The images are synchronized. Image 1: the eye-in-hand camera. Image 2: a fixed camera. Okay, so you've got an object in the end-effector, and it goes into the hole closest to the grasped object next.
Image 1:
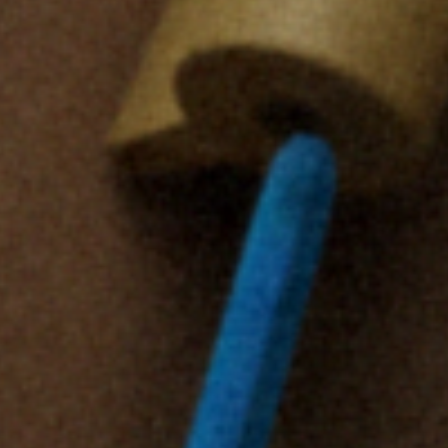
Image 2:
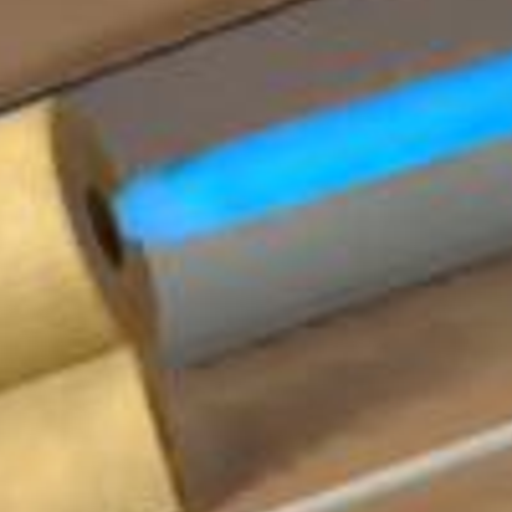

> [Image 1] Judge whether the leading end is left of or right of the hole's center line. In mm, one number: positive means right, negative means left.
2
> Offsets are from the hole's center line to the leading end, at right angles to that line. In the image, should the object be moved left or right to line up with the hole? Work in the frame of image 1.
Left
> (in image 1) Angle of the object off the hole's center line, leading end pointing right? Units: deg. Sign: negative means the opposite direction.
-5.1
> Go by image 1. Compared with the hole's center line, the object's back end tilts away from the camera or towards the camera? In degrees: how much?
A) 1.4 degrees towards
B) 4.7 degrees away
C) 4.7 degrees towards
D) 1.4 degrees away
B
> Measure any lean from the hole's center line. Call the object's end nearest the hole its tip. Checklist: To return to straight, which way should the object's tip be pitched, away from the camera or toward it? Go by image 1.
The tip should be pitched 4.7° away from the camera.
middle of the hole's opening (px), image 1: [294, 123]
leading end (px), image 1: [313, 142]
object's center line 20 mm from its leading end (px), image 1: [246, 374]
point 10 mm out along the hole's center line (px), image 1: [252, 229]
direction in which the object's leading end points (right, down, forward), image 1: [0.29, -0.86, 0.41]
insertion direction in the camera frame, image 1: [0.37, -0.80, 0.48]
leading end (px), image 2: [117, 217]
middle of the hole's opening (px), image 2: [104, 227]
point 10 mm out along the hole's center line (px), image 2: [227, 182]
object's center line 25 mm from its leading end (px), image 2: [433, 116]
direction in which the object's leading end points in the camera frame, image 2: [-0.95, 0.31, 0.10]
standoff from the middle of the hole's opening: 1 mm
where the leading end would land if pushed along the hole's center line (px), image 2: [108, 221]
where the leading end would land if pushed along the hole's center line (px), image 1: [315, 134]
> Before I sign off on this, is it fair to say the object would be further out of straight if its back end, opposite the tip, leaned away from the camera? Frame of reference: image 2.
Yes
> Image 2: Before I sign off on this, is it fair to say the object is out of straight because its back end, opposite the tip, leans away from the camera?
Yes
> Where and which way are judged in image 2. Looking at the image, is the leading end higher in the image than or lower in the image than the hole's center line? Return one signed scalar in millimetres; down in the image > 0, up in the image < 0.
0
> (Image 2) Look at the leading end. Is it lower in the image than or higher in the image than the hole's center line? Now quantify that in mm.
0 mm
